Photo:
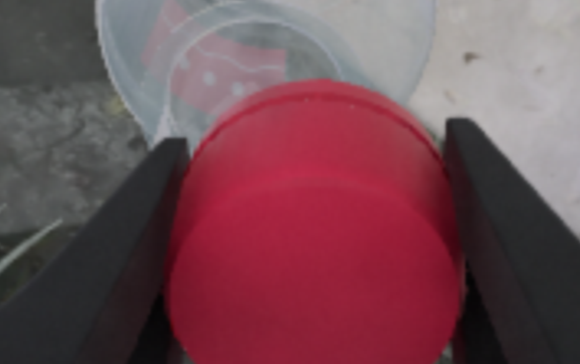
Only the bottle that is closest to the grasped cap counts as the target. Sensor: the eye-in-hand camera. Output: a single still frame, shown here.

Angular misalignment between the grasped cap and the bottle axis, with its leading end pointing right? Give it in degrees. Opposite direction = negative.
1
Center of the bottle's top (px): (248, 167)
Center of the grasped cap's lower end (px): (316, 198)
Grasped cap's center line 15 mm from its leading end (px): (314, 283)
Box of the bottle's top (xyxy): [150, 76, 347, 253]
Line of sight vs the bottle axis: 30 degrees
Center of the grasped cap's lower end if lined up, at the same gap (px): (244, 198)
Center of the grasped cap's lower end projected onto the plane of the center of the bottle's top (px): (316, 168)
